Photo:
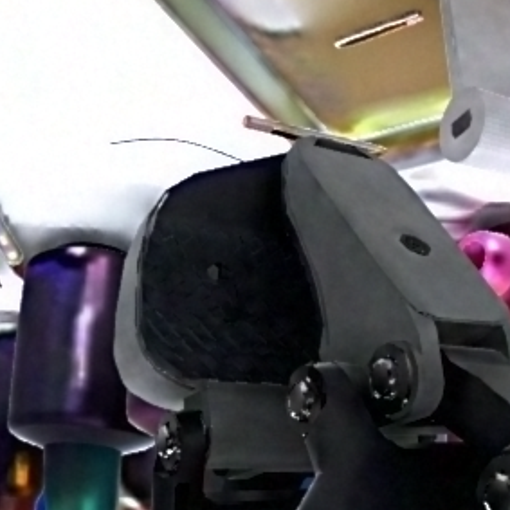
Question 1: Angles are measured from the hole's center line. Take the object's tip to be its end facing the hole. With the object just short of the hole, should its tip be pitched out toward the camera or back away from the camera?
Out toward the camera
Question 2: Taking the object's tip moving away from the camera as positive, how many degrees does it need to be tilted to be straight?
-6.6°
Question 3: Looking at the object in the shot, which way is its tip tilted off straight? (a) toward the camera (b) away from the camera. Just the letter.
b
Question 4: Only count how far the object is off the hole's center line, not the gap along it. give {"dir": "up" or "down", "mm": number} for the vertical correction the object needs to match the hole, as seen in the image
{"dir": "up", "mm": 9.2}
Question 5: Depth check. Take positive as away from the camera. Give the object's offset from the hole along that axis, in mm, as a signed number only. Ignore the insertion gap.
-6.2
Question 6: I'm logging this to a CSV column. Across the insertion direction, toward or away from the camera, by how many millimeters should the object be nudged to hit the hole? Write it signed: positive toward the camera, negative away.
-6.2
